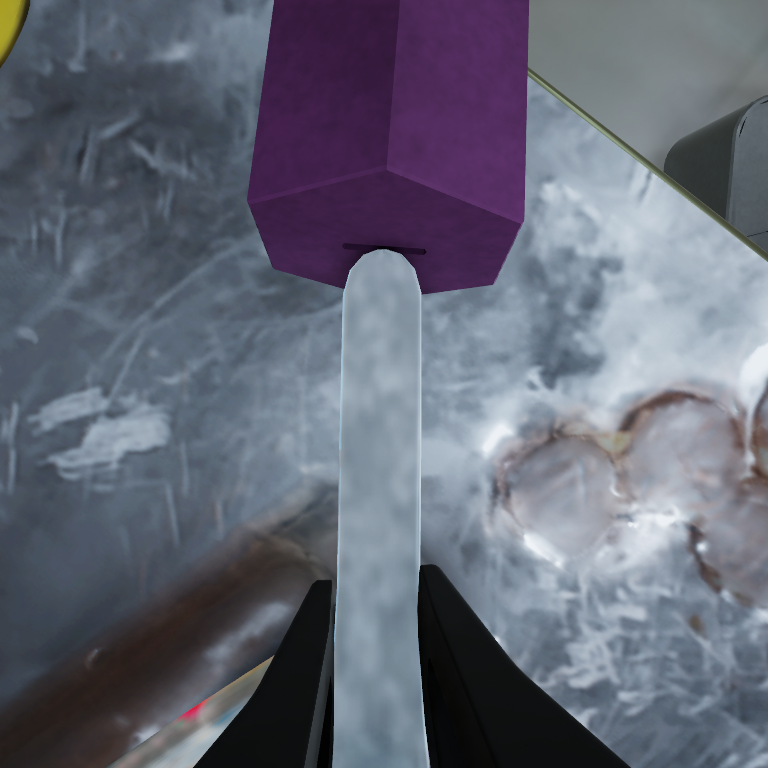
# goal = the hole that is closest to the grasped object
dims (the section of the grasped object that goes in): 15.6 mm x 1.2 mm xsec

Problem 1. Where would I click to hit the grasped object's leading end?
(382, 250)
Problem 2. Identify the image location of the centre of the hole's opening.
(384, 249)
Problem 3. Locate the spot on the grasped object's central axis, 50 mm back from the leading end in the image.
(379, 504)
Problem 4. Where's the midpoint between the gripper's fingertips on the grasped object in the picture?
(375, 597)
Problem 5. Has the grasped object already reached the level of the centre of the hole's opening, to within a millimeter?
yes
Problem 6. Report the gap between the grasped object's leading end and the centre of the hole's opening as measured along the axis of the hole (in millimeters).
1 mm
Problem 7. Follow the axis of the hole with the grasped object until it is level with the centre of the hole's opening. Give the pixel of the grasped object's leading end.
(382, 248)
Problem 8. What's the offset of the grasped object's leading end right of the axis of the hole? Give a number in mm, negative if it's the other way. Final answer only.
0
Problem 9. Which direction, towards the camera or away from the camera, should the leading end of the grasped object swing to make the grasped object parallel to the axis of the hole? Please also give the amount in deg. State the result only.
away, 3 degrees
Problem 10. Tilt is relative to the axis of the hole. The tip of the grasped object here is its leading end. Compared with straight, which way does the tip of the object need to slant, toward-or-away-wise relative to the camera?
Away from the camera
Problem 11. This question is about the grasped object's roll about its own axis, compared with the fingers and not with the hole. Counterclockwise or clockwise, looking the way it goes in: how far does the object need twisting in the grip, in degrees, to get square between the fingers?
clockwise, 8 degrees
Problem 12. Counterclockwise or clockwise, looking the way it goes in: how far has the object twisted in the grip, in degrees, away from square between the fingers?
counterclockwise, 8 degrees
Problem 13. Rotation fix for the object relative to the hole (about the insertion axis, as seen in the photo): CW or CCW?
CW
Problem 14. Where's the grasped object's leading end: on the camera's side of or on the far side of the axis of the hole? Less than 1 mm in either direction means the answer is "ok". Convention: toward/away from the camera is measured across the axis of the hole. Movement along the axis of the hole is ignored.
ok
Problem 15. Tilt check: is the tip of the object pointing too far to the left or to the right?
left
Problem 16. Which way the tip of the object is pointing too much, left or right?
It points too much to the left.
